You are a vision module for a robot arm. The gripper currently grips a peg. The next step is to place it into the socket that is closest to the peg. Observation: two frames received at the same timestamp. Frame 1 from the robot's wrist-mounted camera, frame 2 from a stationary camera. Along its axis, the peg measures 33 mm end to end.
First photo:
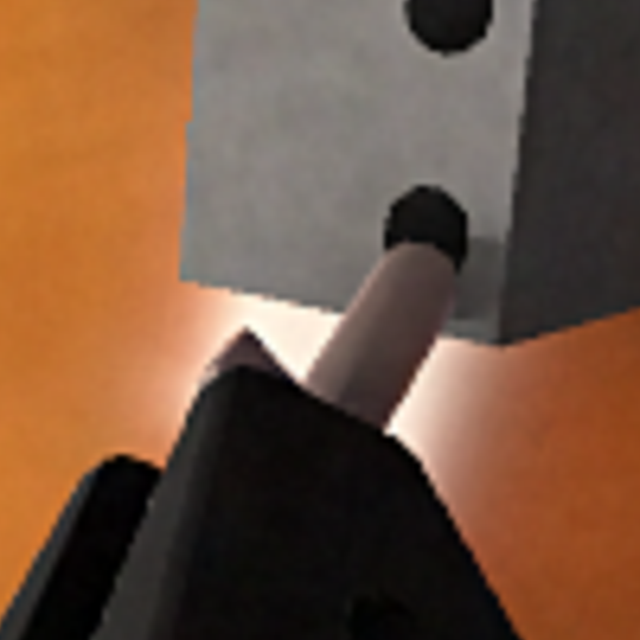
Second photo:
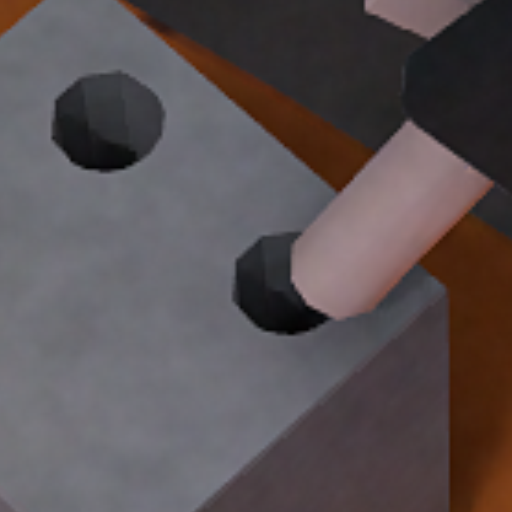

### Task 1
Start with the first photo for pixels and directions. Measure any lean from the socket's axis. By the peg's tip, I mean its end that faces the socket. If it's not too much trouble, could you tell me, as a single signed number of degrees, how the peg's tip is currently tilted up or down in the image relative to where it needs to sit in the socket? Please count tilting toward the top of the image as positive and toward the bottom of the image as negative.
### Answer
+22°
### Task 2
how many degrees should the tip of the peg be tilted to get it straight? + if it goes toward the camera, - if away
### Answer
+9°
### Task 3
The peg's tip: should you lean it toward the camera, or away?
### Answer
toward
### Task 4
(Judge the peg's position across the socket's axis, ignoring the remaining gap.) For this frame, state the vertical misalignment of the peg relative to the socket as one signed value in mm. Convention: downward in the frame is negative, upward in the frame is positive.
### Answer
-3.2 mm
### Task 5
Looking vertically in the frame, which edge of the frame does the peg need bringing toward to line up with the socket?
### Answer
The top edge
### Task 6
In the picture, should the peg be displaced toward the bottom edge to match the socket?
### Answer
No
